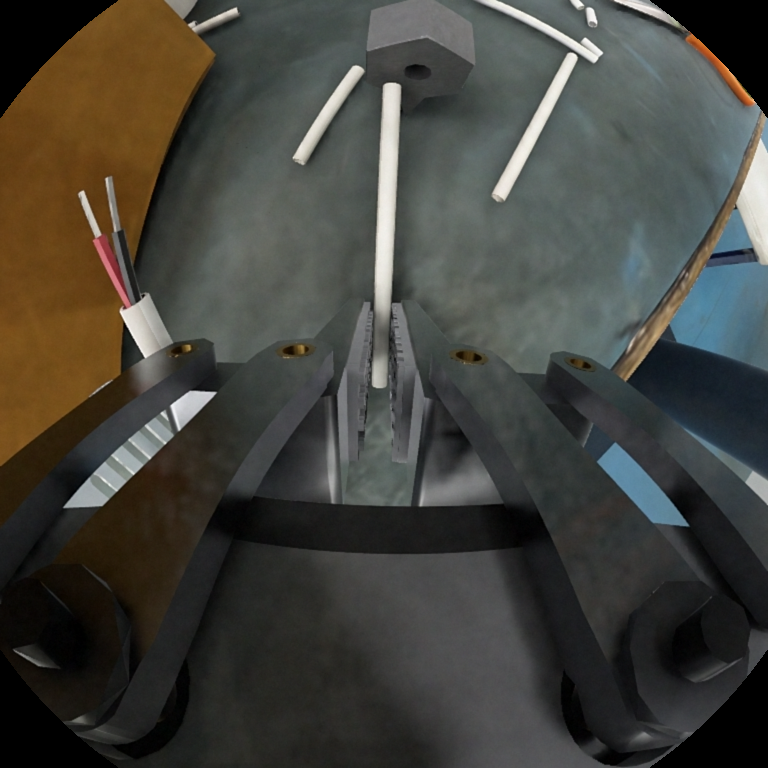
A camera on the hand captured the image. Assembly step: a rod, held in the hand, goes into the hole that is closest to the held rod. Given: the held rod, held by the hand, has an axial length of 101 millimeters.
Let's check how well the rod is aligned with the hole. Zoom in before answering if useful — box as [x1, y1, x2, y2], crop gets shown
[320, 40, 450, 170]
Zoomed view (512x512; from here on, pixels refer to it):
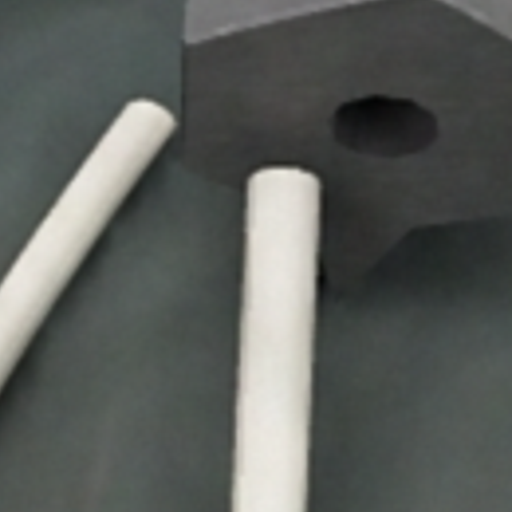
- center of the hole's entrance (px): (383, 127)
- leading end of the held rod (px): (284, 182)
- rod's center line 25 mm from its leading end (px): (271, 463)
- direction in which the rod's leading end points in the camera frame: [0.04, -0.88, -0.47]
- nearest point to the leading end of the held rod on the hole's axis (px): (382, 164)
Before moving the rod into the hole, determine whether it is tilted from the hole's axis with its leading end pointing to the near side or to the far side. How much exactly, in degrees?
near side, 12°
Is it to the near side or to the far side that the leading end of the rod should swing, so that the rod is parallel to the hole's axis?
far side
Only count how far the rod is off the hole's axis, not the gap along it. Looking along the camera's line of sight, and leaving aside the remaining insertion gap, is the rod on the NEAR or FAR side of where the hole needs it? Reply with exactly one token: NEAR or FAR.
FAR
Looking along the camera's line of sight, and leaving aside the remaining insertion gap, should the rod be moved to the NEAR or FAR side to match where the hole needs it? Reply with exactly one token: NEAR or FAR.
NEAR
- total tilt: 12°
